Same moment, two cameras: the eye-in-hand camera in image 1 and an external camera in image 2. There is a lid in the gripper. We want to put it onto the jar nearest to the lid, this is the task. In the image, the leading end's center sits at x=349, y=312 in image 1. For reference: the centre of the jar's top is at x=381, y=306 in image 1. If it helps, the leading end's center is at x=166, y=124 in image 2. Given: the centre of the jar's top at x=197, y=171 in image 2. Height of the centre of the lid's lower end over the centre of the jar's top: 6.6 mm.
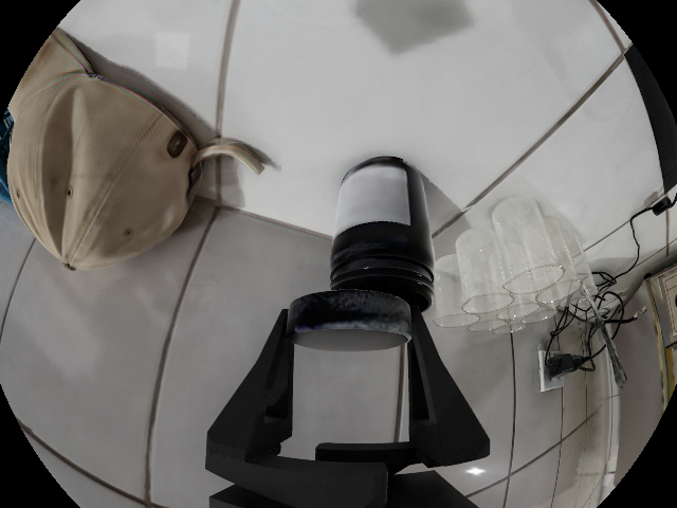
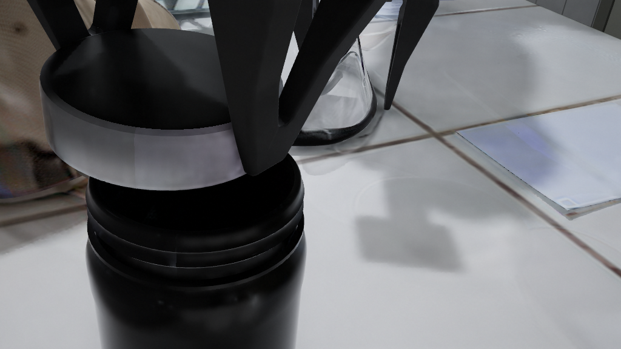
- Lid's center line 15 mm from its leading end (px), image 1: x=348, y=339
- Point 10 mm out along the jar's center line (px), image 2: x=197, y=140
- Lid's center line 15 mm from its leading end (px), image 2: x=166, y=77
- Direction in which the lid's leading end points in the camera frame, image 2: [-0.14, 0.81, 0.57]
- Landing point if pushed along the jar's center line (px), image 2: x=167, y=144
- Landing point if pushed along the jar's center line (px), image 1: x=350, y=301
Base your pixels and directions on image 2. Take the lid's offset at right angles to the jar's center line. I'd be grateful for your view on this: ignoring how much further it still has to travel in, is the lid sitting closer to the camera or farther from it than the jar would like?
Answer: farther
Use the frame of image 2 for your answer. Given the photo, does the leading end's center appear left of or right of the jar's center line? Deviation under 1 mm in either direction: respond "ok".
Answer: Left
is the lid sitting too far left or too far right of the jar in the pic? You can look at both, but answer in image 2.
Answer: too far left
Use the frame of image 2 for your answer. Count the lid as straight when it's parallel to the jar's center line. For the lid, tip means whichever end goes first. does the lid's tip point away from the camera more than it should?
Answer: yes
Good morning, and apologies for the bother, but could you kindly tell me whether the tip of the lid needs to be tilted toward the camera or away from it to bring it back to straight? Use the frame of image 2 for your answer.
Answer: Toward
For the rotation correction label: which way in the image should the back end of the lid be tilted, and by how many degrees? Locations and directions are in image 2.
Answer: Left, 3°
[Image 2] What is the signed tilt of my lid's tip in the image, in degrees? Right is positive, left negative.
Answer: -3°
